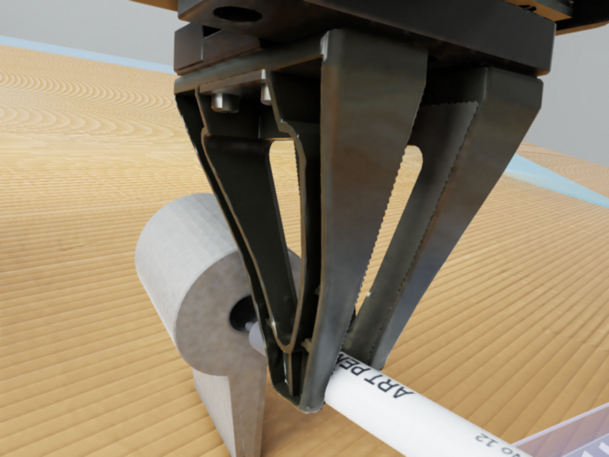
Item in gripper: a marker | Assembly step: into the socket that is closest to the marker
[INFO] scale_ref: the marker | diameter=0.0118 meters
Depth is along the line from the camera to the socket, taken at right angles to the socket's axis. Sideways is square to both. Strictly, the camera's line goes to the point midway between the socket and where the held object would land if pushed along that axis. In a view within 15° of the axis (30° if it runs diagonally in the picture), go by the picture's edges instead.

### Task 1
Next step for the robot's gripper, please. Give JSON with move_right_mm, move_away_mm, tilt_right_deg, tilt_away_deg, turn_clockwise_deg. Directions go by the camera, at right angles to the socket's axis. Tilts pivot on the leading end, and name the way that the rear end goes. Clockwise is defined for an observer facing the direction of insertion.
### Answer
{"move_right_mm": 2.3, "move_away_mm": -2.6, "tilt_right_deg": -11, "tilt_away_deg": 11, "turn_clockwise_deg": 0}
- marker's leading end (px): (247, 324)
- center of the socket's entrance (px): (248, 313)
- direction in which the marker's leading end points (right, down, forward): [-0.56, -0.12, 0.82]
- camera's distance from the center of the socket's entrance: 14.6 cm
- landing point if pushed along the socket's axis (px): (246, 323)
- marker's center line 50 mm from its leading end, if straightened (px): (344, 447)
